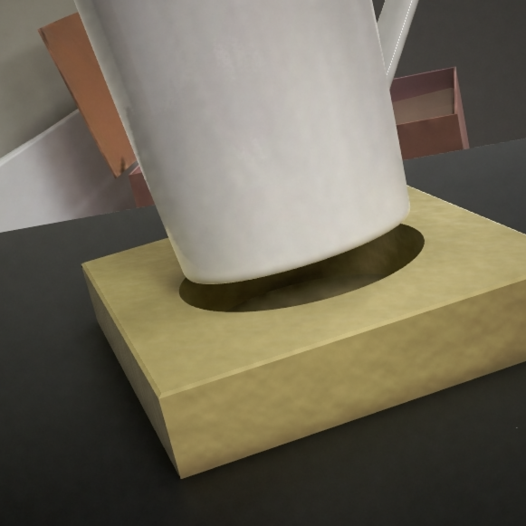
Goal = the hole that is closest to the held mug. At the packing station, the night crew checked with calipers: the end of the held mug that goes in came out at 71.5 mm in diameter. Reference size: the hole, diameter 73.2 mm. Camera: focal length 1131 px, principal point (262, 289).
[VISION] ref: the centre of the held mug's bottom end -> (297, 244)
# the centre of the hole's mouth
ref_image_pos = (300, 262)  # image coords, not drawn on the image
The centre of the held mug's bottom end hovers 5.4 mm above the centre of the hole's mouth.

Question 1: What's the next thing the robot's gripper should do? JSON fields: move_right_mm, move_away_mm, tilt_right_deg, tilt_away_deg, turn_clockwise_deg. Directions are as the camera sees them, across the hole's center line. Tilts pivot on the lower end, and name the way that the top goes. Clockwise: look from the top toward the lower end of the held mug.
{"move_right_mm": -0.4, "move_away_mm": -1.0, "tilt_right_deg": 4, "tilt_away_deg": -6, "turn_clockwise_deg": 0}
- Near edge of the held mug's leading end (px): (302, 268)
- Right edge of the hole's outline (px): (422, 235)
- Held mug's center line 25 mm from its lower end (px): (273, 162)
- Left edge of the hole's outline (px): (179, 289)
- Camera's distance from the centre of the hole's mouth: 33.2 cm
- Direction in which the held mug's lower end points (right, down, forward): [0.29, 0.93, 0.22]
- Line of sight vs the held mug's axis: 79.2 degrees
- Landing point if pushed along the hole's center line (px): (301, 261)
